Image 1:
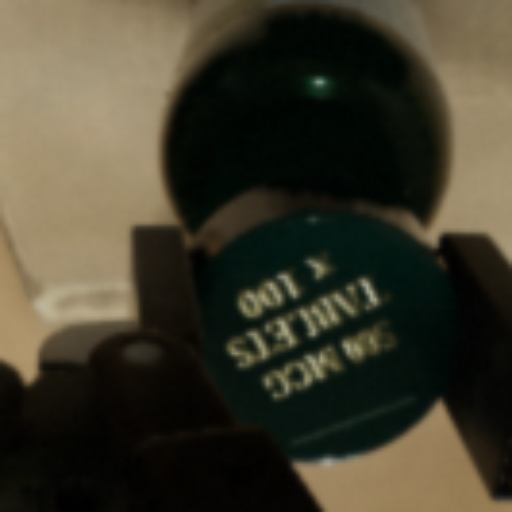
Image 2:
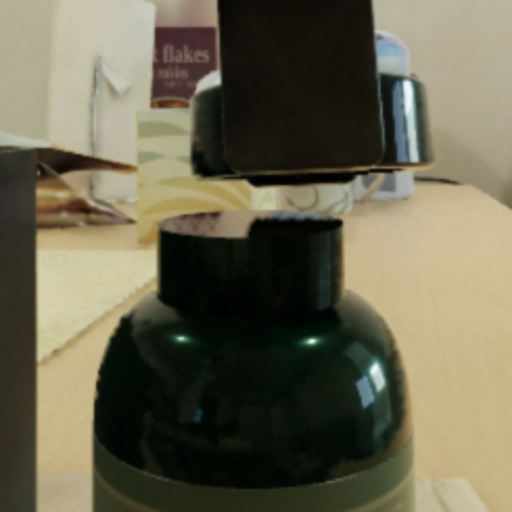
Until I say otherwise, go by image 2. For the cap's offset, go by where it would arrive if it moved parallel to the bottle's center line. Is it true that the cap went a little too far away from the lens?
Yes
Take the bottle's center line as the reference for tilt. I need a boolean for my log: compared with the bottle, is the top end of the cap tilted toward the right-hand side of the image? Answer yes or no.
no
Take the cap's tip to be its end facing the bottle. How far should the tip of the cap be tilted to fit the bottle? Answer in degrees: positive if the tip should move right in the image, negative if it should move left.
-2°
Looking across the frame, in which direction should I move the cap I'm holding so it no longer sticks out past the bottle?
To the left.
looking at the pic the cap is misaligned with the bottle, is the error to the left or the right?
to the right
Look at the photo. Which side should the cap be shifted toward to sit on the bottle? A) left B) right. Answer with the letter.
A
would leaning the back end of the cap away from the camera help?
no
